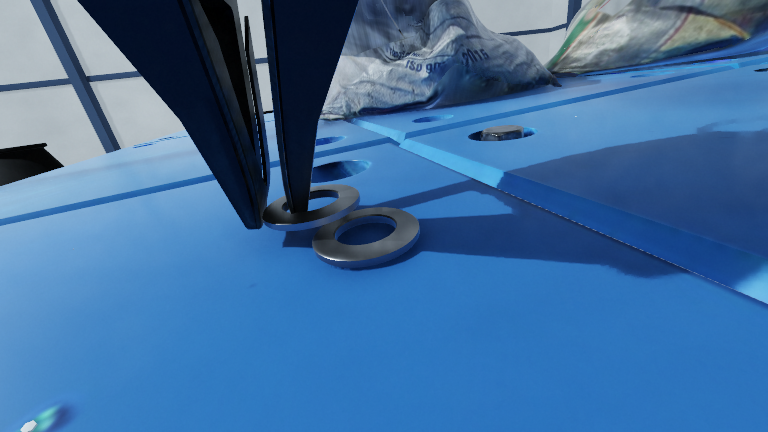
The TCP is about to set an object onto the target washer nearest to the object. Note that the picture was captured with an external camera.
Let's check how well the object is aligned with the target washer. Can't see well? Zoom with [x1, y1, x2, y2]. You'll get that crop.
[170, 80, 480, 390]
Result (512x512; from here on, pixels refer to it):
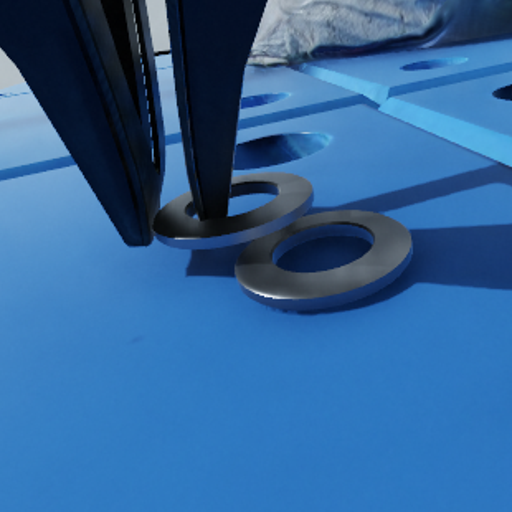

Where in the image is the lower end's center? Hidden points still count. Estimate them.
[236, 212]

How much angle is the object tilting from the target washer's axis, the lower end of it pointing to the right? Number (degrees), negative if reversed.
0.3

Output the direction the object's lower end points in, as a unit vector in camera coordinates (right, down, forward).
[0.15, 0.90, 0.41]

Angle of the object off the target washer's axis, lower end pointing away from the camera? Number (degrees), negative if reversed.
-0.1

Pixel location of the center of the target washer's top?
[322, 244]

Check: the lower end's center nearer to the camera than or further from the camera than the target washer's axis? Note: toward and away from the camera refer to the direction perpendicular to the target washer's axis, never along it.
Further

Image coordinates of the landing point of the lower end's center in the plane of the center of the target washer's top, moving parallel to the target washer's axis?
[241, 229]

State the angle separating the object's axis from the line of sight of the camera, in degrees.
70.0

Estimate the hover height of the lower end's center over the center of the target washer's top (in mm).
4
